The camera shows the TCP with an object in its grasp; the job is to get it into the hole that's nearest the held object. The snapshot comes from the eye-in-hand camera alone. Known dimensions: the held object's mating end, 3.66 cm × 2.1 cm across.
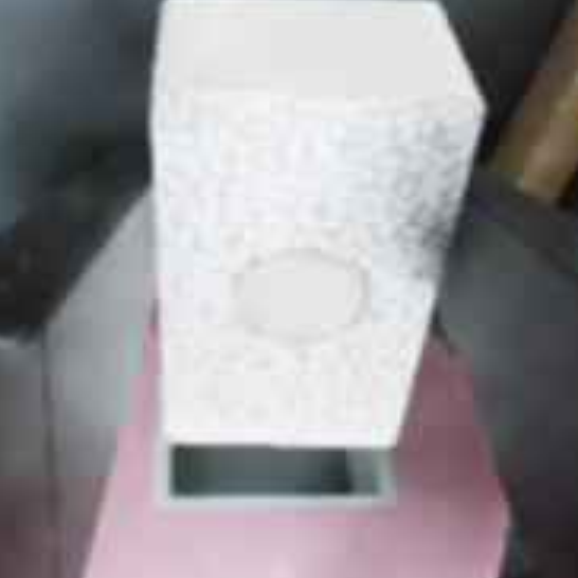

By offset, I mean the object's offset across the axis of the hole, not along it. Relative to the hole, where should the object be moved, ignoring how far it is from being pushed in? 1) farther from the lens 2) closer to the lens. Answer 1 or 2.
1

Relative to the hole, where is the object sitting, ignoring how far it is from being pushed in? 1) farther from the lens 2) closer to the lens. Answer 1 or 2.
2

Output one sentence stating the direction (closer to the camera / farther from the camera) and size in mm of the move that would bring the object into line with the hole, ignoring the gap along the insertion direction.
Move it 2.3 mm farther from the camera.

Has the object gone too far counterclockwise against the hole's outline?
No

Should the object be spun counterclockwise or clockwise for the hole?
Counterclockwise

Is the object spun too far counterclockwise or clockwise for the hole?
Clockwise
